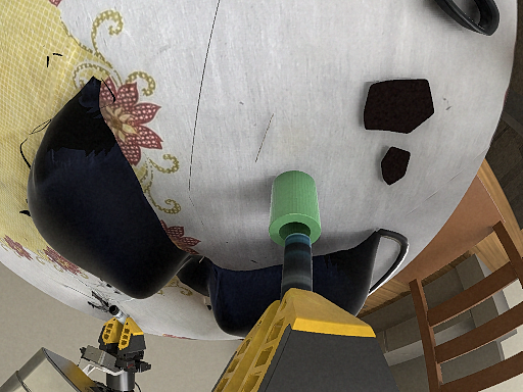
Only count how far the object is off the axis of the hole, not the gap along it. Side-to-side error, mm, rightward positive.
1.7 mm
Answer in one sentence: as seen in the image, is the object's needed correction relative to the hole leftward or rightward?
Its needed correction is leftward.
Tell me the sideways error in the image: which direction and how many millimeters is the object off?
Right, 1.7 mm
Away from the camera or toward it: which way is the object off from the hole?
away
